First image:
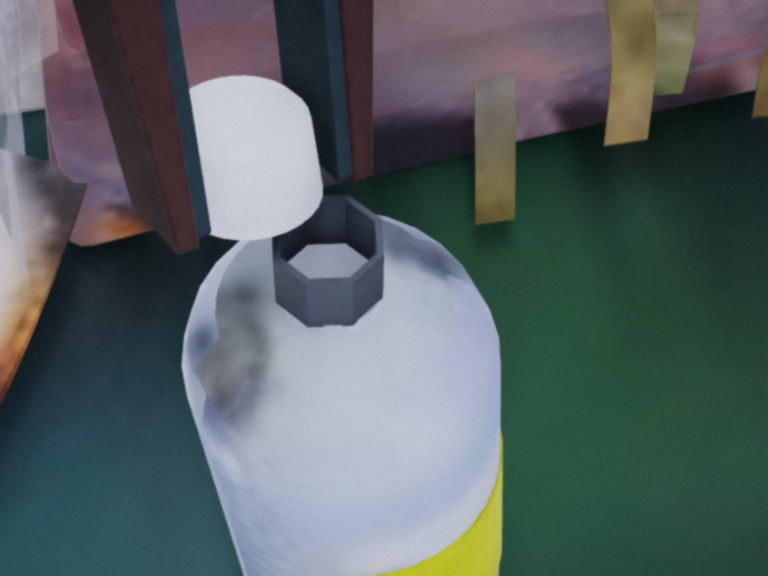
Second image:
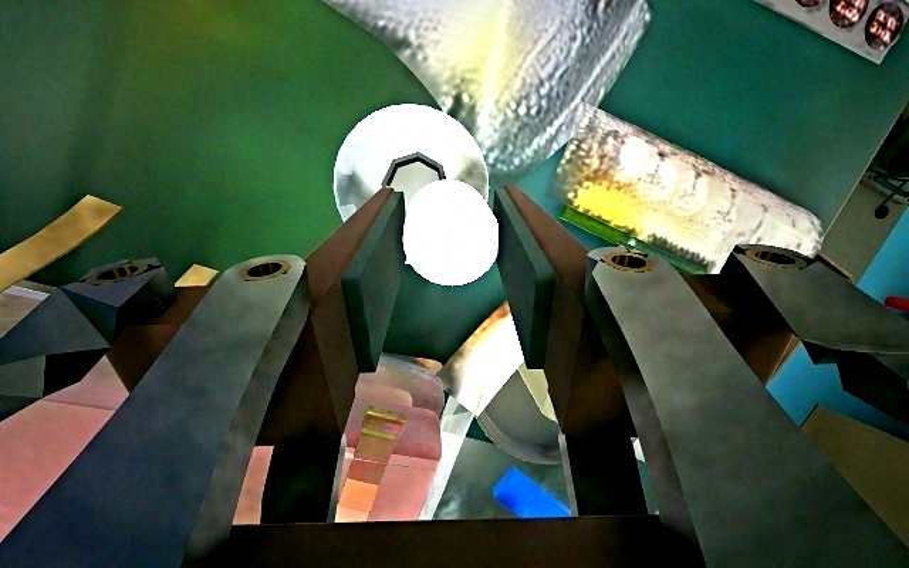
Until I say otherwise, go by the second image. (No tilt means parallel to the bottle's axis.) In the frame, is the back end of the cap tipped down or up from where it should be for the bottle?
down
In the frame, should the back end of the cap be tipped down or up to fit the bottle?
up
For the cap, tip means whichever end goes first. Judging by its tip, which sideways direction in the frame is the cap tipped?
Right
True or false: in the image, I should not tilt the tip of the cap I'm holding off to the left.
False
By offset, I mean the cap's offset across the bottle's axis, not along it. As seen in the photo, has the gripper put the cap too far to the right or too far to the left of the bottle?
It has put it too far to the right.
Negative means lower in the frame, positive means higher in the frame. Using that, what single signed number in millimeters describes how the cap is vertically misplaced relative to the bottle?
-12 mm
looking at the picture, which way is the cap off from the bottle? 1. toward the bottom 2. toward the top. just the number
1
